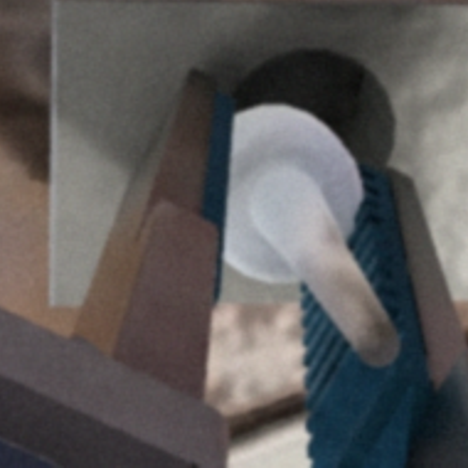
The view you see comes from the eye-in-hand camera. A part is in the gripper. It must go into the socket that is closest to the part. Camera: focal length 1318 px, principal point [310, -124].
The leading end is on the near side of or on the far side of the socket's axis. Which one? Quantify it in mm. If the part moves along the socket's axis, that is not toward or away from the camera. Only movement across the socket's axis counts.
far side, 3.9 mm
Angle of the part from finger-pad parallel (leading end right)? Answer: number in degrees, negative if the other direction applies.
1.0
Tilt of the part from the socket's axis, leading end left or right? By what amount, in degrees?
left, 5.0°
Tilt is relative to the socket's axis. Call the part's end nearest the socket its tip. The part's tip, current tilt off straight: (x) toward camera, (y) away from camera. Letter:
y
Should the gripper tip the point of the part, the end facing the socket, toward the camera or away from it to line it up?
Toward the camera
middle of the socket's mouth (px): [309, 133]
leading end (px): [270, 181]
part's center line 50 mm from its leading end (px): [333, 277]
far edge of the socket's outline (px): [328, 213]
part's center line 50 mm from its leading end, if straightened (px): [313, 399]
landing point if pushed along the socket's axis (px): [269, 174]
